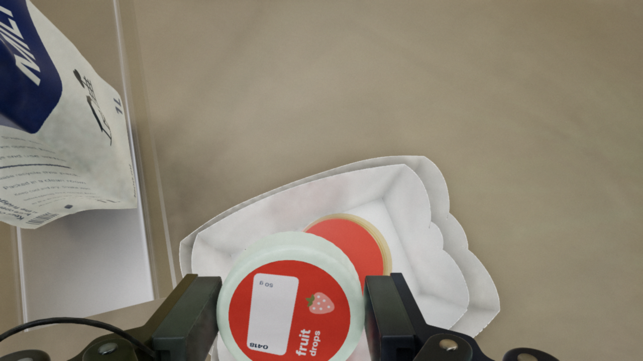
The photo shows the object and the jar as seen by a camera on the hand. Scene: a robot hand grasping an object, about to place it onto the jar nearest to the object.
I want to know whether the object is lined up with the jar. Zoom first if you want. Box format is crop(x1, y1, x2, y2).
crop(150, 11, 500, 361)
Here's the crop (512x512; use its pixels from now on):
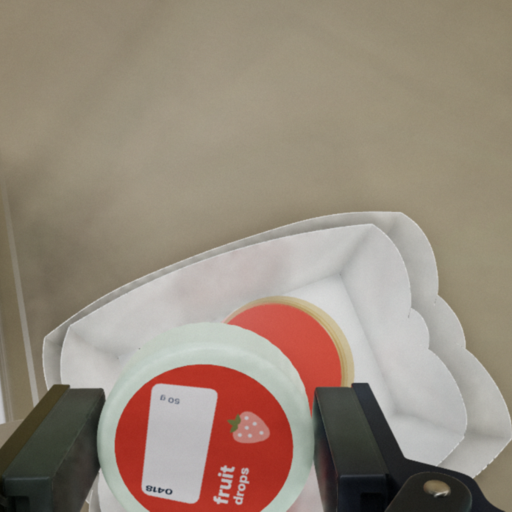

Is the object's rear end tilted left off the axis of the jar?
yes

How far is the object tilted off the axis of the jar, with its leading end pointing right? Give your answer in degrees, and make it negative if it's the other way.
5

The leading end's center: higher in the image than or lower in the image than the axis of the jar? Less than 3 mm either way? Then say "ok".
lower

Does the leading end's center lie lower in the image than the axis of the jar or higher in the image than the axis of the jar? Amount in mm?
lower, 14 mm

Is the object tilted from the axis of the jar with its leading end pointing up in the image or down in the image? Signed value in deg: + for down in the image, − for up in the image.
-25

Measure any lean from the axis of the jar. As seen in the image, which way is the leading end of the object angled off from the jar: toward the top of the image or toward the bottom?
top

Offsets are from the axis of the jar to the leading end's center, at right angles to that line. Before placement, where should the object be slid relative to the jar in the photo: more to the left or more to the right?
It should be slid more to the right.

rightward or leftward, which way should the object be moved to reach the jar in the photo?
rightward

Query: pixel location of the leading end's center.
(210, 416)

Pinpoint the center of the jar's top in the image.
(281, 368)

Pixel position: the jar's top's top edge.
(280, 294)

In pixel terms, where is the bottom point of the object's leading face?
(211, 506)

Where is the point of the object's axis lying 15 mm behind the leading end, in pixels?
(205, 443)

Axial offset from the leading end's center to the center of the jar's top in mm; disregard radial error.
Unclear from nearly end-on: about 15 to 35 mm. A look from the side would settle it.

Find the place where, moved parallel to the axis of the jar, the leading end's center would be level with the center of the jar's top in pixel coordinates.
(208, 415)

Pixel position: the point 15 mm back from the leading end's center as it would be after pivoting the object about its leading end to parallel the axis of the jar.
(211, 418)
